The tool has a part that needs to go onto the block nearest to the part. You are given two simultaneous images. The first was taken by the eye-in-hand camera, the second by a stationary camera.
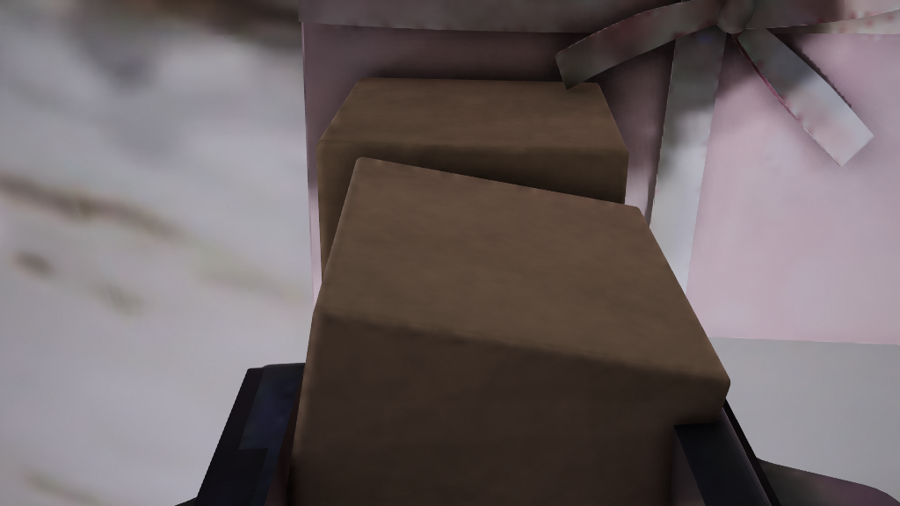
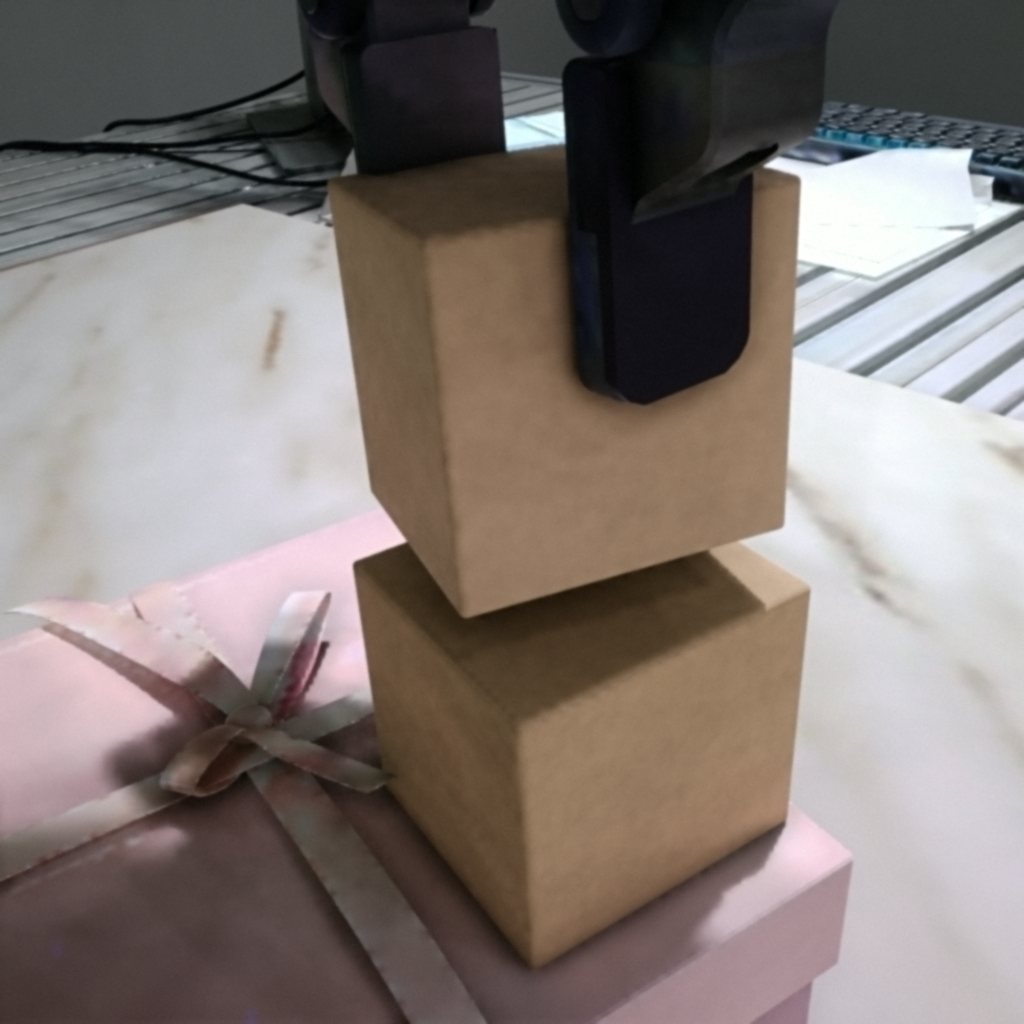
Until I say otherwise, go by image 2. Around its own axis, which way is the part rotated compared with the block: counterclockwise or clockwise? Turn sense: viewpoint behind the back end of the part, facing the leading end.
clockwise
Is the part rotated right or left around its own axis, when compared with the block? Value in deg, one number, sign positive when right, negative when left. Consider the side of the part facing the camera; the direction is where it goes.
-10
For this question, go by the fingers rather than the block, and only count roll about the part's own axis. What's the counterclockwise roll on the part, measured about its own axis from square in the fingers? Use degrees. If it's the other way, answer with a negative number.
-15
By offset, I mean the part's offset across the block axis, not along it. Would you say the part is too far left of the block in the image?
Yes
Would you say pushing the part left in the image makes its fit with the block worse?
Yes
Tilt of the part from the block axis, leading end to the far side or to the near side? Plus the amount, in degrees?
near side, 3°
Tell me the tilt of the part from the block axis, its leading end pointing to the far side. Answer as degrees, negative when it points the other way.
-3
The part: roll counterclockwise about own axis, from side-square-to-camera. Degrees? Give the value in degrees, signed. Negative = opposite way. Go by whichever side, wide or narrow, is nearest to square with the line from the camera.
+24
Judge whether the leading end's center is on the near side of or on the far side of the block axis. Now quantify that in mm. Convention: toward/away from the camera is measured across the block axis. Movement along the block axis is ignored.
near side, 0.2 mm
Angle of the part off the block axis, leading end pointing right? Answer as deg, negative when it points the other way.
+1
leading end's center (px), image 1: (467, 327)
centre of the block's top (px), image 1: (468, 301)
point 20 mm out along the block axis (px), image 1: (463, 360)
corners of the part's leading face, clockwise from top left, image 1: (357, 154), (641, 205), (562, 476), (312, 437)
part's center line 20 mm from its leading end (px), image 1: (470, 398)
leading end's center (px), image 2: (566, 510)
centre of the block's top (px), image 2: (573, 571)
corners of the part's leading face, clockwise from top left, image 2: (369, 493), (643, 427), (787, 529), (462, 622)
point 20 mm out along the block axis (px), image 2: (570, 456)
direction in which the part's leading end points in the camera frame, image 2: [0.07, 0.88, 0.46]
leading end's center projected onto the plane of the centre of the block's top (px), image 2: (568, 572)
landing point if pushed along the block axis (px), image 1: (469, 296)
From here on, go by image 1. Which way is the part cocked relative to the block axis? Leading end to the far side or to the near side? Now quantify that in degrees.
near side, 1°
